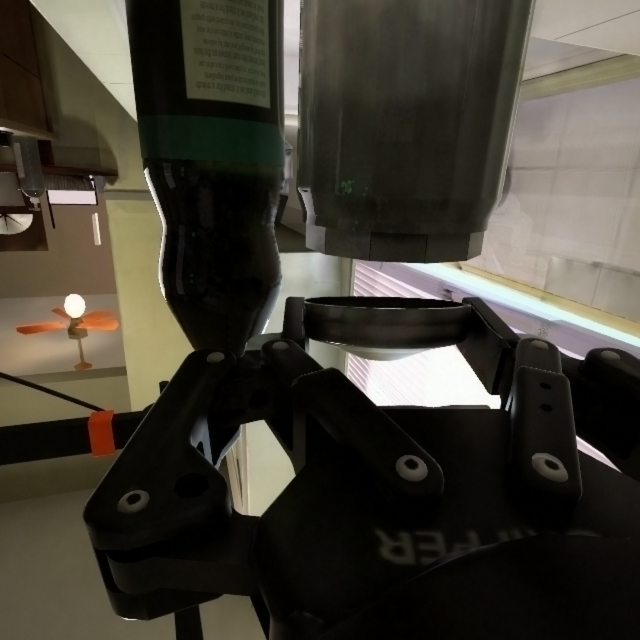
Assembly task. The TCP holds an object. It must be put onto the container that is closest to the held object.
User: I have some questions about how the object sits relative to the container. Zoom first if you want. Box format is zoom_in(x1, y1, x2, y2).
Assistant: zoom_in(240, 110, 580, 450)
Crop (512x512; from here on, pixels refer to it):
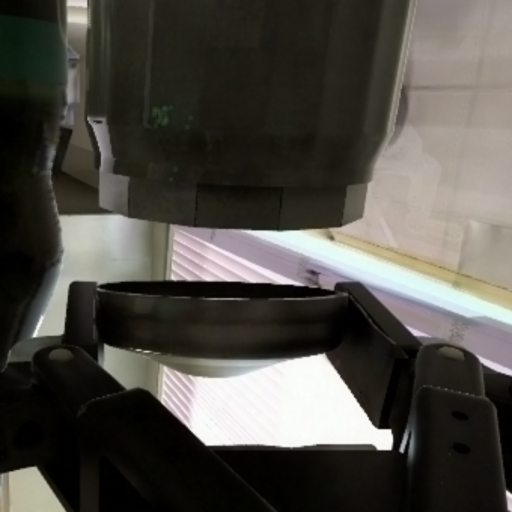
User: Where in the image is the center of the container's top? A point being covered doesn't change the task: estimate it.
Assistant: [226, 208]
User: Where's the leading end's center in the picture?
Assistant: [214, 288]
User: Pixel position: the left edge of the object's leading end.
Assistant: [89, 284]
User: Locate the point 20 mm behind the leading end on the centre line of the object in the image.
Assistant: [212, 361]
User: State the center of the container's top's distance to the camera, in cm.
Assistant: 15.5 cm
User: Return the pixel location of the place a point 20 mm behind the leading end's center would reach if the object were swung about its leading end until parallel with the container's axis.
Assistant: [208, 357]
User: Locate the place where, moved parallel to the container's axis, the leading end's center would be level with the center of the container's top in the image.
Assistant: [222, 201]
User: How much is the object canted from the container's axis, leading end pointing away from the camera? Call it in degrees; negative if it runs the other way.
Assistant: 12
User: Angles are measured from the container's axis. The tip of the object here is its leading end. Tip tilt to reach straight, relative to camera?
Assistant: 12° toward the camera.
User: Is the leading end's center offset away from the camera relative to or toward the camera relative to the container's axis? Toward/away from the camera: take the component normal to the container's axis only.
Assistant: away
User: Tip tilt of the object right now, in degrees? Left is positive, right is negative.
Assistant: +3°
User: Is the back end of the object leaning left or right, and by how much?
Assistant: Right, 3°
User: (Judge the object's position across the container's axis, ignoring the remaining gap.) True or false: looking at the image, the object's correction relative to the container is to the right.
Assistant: True
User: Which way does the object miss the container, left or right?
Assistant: left
